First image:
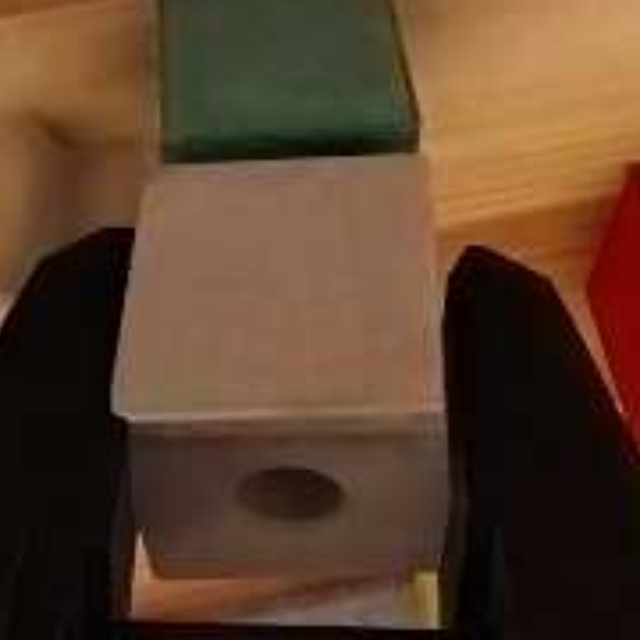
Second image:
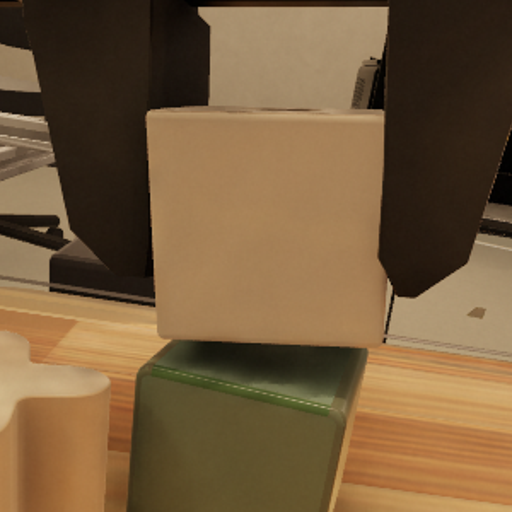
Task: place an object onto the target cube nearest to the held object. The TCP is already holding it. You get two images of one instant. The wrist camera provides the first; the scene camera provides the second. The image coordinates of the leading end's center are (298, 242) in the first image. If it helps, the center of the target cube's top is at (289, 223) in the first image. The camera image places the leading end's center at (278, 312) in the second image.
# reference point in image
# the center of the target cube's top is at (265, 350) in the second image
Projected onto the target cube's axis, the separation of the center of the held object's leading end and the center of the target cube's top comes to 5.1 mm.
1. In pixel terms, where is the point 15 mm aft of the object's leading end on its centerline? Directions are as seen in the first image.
(294, 366)
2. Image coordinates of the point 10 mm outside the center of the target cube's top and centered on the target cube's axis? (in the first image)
(298, 299)
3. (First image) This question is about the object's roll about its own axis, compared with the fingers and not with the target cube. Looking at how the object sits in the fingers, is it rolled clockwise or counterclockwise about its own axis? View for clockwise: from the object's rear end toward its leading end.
Counterclockwise
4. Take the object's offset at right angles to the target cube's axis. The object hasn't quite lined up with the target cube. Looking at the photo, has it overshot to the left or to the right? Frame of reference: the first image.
It has overshot to the right.
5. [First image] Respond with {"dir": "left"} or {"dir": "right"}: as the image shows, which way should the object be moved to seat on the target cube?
{"dir": "left"}
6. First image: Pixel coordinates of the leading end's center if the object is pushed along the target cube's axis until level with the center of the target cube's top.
(294, 204)
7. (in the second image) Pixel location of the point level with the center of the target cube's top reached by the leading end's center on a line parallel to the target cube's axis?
(273, 343)
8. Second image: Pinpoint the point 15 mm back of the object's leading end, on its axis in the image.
(279, 213)
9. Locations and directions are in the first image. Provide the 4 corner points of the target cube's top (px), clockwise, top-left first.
(161, 145), (424, 129), (401, 292), (164, 310)
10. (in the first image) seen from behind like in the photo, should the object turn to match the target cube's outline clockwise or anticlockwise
clockwise
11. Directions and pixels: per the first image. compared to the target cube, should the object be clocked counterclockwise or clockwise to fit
clockwise
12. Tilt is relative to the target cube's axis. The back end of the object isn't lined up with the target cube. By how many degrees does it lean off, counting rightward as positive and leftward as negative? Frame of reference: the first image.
-8°
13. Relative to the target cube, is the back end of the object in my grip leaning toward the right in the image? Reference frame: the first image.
No
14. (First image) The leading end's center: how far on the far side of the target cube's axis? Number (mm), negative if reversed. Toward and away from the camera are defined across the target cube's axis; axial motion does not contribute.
-3.3
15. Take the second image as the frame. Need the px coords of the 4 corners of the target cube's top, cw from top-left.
(135, 364), (205, 304), (369, 339), (346, 413)
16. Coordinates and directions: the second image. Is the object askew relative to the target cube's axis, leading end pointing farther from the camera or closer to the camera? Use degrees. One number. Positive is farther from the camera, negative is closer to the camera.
-1
